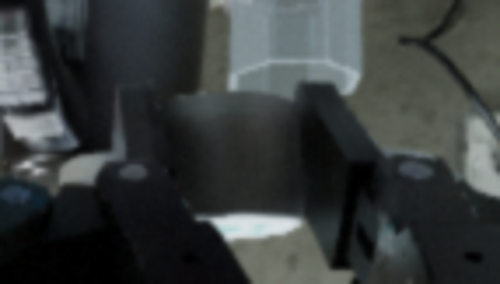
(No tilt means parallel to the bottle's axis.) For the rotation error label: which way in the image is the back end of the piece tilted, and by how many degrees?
Right, 4°

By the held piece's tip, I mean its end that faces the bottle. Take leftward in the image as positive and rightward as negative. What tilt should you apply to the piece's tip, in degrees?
-4°

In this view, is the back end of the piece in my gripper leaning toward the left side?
No

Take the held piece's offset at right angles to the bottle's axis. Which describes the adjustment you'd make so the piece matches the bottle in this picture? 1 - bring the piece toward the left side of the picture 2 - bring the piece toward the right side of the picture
2

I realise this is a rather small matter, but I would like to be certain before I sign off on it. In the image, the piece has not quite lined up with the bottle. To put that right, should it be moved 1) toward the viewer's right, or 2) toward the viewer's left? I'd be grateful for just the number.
1
